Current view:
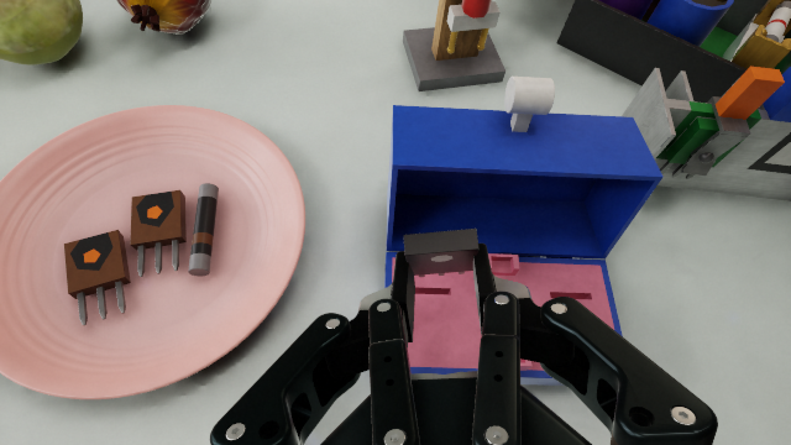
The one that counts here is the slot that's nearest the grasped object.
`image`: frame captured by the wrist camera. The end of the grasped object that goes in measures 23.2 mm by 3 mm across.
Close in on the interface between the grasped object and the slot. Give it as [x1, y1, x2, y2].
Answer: [350, 200, 520, 370]
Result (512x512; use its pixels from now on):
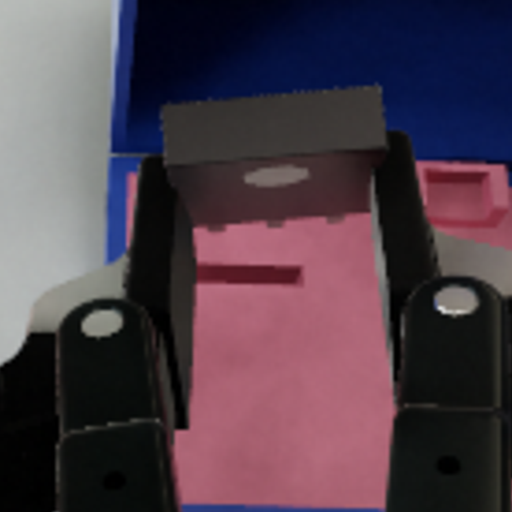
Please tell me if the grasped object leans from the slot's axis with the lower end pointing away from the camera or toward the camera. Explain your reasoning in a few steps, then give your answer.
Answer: Lower end at [274, 225]
50 mm back along its center line: [273, 134]
If it were straight, that would be at [325, 84]
The difference has a component of 60.3 px toward the camera
At about 6.31 px/mm, that's 60.3 / 6.31 = 9.6 mm
Its back end leans asin(9.6 / 50) = 11° that way, so its lower end points away from the camera
So: away
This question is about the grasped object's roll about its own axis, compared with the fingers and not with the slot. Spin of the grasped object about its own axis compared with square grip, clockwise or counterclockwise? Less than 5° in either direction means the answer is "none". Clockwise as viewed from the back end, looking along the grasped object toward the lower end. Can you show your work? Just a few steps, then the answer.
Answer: Across its lower end, its midline runs from [211, 230] to [338, 219]
Square in the fingers, that would run from [211, 228] to [338, 221]
So it's rolled about 1° counterclockwise
So: none
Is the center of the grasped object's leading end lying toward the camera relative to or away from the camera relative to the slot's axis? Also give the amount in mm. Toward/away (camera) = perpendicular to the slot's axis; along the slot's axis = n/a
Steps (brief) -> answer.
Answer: Lower end at [274, 225], slot at [239, 274]
Gap along the axis ≈ 34.5 mm
Pushed straight in, it lands at [249, 295]
Its miss has a component of 16.4 px toward the camera
Scale that way ≈ 4.86 px/mm
Offset = 16.4 / 4.86 = 3.4 mm
So: toward, 3.4 mm
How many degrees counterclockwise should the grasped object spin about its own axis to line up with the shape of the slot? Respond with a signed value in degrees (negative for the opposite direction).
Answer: -4
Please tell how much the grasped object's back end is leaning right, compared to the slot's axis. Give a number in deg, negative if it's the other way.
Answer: -5
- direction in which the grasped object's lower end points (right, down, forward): [0.10, 0.35, 0.93]
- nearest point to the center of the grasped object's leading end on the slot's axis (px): [263, 201]
